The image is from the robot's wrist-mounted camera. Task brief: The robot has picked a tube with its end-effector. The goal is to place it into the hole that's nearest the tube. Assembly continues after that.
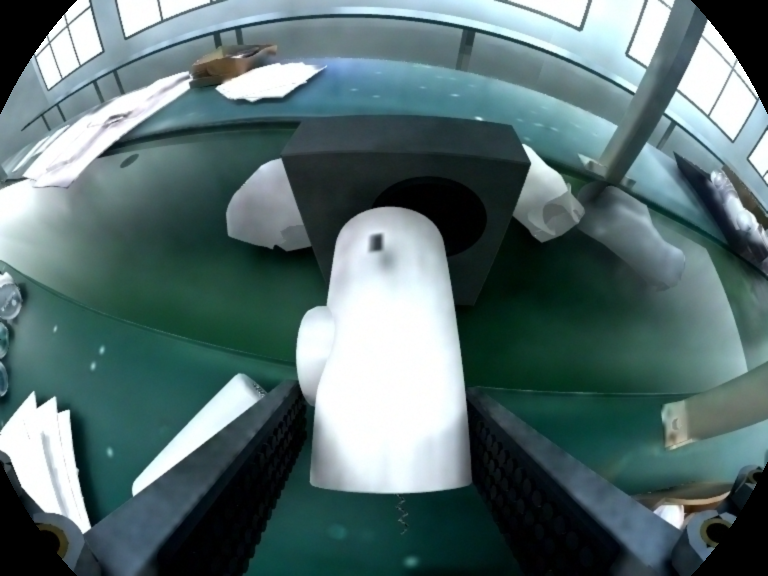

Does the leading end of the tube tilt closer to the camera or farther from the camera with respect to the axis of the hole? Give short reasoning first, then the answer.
Leading end at (389, 245)
50 mm back along its center line: (390, 356)
If it were straight, that would be at (377, 359)
The difference has a component of 3.6 px closer to the camera
At about 0.91 px/mm, that's 3.6 / 0.91 = 4.0 mm
Its tail end leans asin(4.0 / 50) = 5° that way, so its leading end points farther from the camera
Answer: farther

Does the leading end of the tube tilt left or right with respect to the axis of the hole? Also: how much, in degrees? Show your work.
Leading end at (389, 245)
50 mm back along its center line: (390, 356)
If it were straight, that would be at (377, 359)
The difference has a component of 13.5 px right
At about 3.01 px/mm, that's 13.5 / 3.01 = 4.5 mm
Its tail end leans asin(4.5 / 50) = 5° that way, so its leading end points left
Answer: 5 deg left

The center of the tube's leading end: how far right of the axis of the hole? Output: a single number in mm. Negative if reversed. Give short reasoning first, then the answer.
Leading end at (389, 245), hole at (428, 223)
Gap along the axis ≈ 14.0 mm
Pushed straight in, it lands at (392, 221)
Its miss has a component of 36.3 px left
Scale that way ≈ 2.21 px/mm
Offset = 36.3 / 2.21 = 16.4 mm
Answer: -16.4

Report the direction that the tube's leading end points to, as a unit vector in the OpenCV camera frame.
[0.01, -0.81, 0.59]
